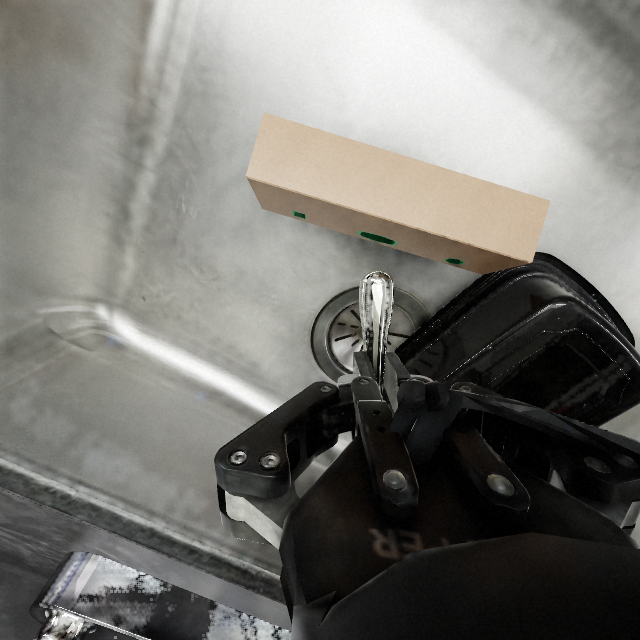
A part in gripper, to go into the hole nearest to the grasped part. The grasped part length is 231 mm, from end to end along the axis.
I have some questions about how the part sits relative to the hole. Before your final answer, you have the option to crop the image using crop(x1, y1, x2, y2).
crop(280, 190, 470, 380)
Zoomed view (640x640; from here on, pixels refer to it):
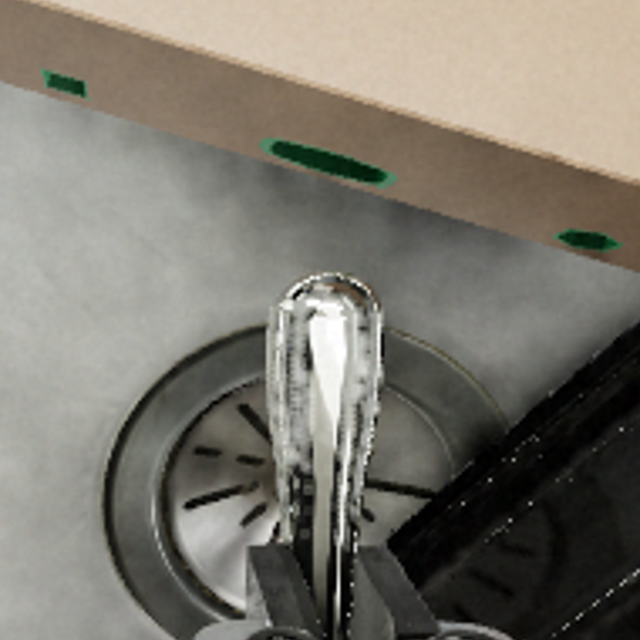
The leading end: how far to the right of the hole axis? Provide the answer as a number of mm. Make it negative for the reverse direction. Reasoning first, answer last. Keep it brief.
Leading end at [326, 269], hole at [328, 163]
Gap along the axis ≈ 20.0 mm
Pushed straight in, it lands at [358, 161]
Its miss has a component of 28.7 px to the right
Scale that way ≈ 5.6 px/mm
Offset = 28.7 / 5.6 = 5.1 mm
So: 5.1
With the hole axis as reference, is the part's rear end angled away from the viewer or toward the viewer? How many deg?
away, 8 degrees
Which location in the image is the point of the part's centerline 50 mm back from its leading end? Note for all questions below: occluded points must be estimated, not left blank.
[318, 544]
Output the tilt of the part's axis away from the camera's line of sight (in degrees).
86 degrees
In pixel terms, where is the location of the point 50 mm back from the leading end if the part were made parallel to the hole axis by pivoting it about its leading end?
[248, 538]
